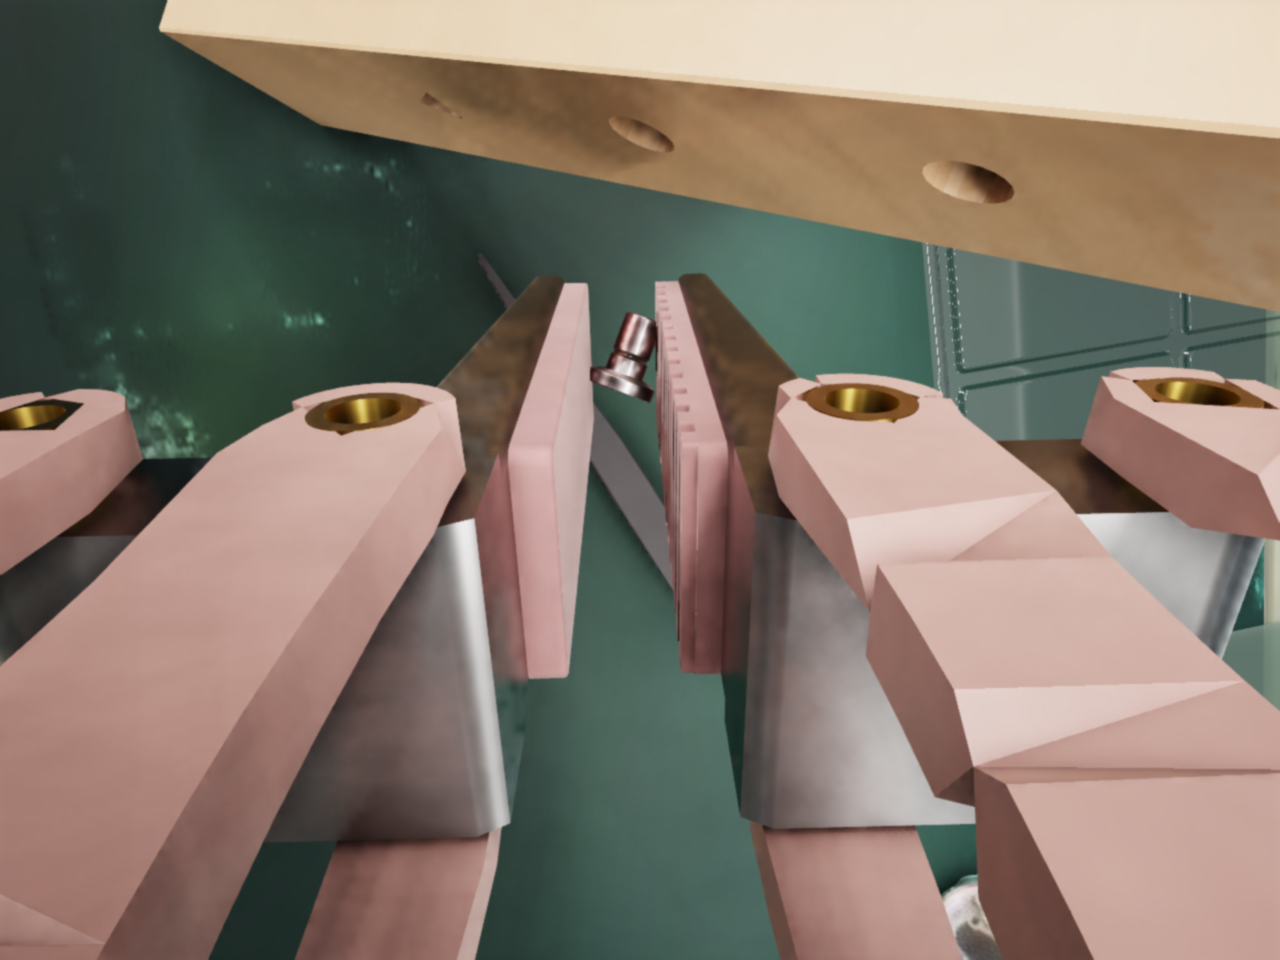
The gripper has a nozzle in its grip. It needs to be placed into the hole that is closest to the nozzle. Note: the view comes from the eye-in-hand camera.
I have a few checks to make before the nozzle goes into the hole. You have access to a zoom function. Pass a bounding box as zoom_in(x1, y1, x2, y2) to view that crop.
zoom_in(540, 80, 920, 460)
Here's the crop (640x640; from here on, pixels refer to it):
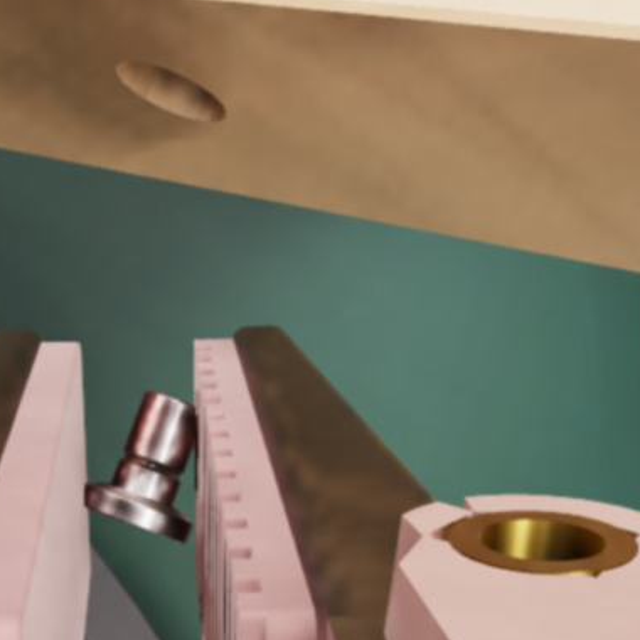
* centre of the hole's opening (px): (171, 92)
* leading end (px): (176, 400)
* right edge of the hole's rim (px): (226, 116)
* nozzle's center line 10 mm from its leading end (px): (131, 520)
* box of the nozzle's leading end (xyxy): [145, 389, 206, 412]
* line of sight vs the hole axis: 73 deg
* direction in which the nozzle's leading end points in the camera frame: [0.35, -0.93, -0.11]
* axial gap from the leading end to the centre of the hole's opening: 22 mm
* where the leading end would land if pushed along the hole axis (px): (282, 126)
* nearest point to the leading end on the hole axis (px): (69, 361)

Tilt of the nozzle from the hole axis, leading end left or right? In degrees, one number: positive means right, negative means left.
-1

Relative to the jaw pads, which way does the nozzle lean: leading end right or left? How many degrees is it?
right, 22 deg
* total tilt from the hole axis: 2 deg
